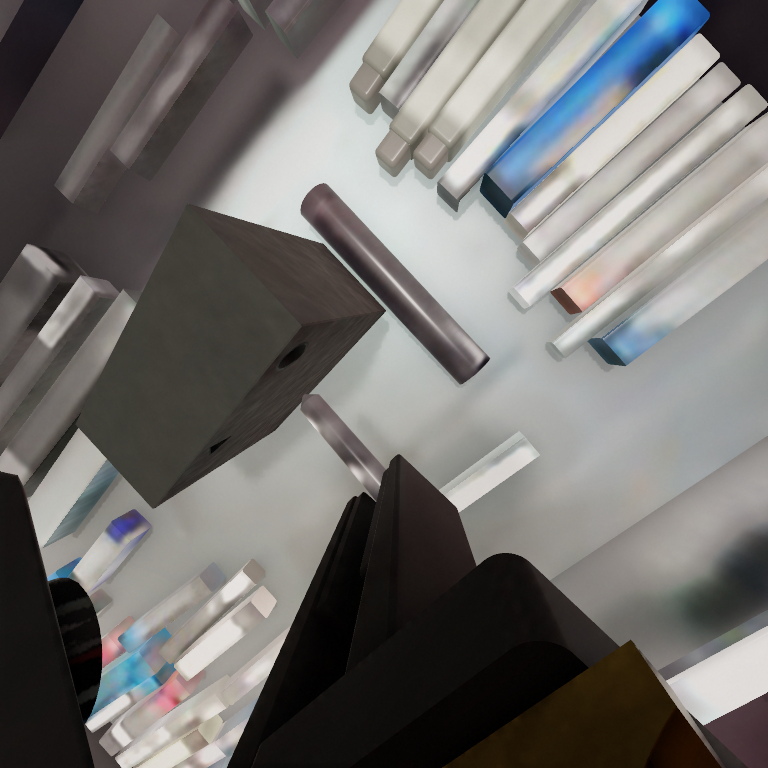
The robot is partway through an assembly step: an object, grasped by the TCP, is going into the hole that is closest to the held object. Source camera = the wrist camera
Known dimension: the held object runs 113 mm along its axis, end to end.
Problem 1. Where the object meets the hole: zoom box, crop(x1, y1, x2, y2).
crop(200, 320, 390, 510)
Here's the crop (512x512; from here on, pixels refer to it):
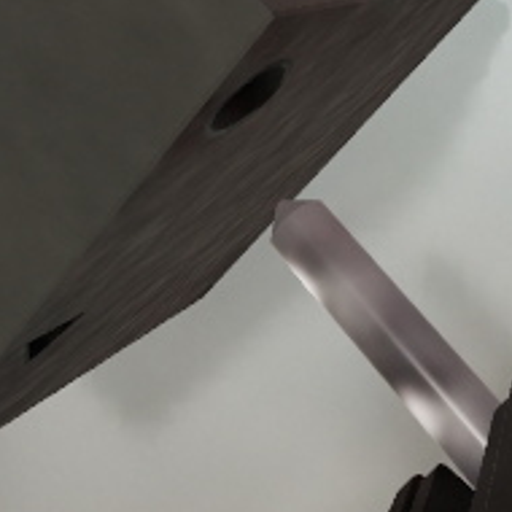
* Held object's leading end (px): [279, 203]
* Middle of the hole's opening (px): [248, 98]
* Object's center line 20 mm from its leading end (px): [385, 325]
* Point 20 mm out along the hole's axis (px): [361, 220]
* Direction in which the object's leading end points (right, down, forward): [-0.67, -0.70, 0.24]
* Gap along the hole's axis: 11.6 mm
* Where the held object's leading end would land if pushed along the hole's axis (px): [214, 133]

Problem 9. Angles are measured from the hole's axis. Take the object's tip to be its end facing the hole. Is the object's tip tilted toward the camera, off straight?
No.

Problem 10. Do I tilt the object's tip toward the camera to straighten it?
Yes.

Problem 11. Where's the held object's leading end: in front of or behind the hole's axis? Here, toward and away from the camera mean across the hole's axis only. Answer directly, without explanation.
Behind
